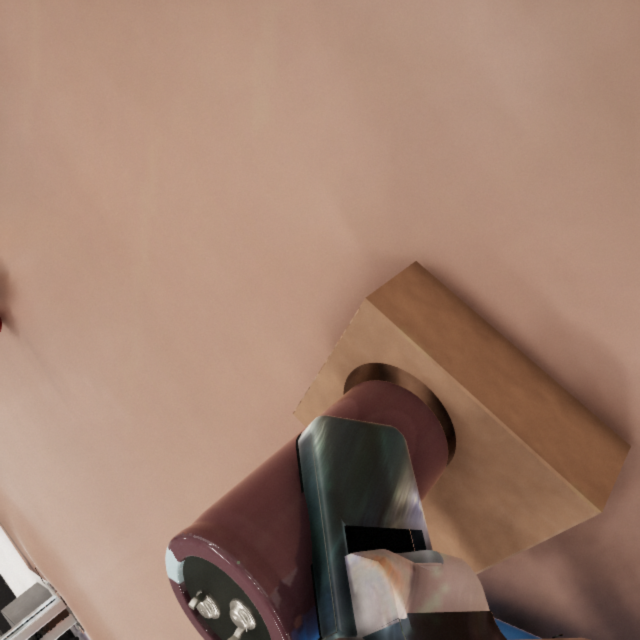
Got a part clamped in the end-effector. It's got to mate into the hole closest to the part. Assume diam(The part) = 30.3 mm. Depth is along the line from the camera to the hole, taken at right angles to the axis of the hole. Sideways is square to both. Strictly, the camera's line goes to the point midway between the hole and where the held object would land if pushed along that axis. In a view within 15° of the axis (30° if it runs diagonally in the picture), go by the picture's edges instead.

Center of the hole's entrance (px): (396, 419)
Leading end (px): (393, 432)
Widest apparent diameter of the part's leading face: 124 px
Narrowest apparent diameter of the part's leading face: 86 px
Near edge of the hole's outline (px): (427, 386)
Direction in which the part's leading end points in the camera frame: [0.58, -0.37, 0.72]
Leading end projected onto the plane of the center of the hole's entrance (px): (400, 424)

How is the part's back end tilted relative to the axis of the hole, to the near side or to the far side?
Near side

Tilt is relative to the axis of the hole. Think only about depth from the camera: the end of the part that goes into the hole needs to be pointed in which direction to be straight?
Toward the camera
